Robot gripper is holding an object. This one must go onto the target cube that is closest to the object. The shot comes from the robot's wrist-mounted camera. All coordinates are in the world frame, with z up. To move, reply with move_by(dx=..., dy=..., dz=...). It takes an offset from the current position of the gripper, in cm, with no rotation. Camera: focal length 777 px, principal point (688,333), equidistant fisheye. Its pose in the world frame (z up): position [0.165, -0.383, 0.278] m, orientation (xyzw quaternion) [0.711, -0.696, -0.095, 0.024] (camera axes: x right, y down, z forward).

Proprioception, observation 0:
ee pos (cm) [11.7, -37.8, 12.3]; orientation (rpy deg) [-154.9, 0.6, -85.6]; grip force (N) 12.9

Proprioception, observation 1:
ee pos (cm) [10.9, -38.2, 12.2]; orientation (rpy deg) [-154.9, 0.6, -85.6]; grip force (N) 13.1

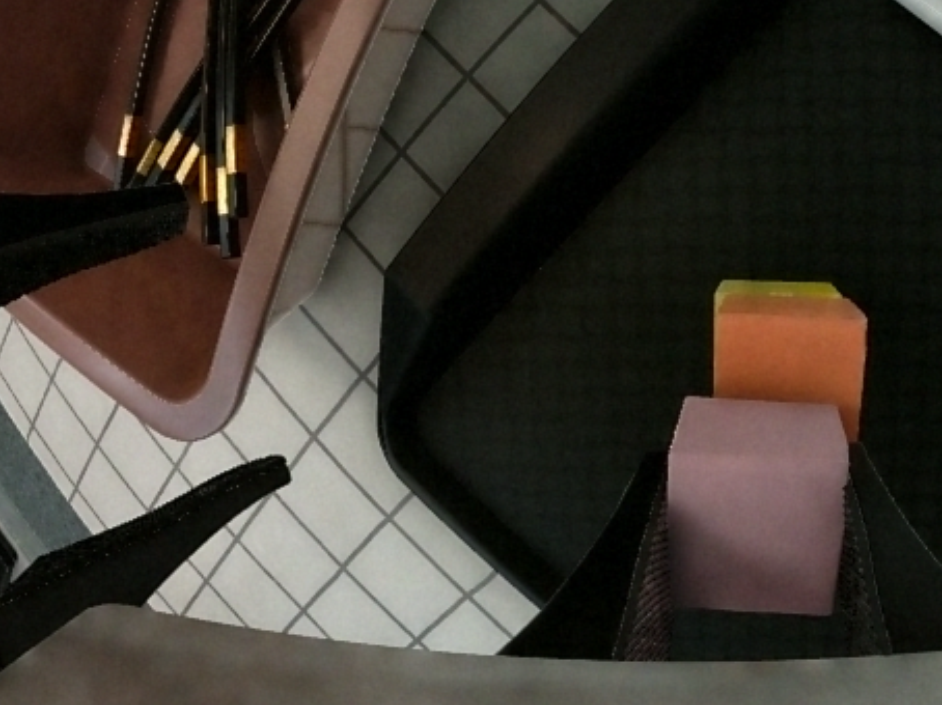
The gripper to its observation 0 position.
move_by(dx=0.8, dy=0.4, dz=0.1)
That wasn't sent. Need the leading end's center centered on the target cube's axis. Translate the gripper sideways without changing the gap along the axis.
move_by(dx=1.8, dy=-0.7, dz=0.0)
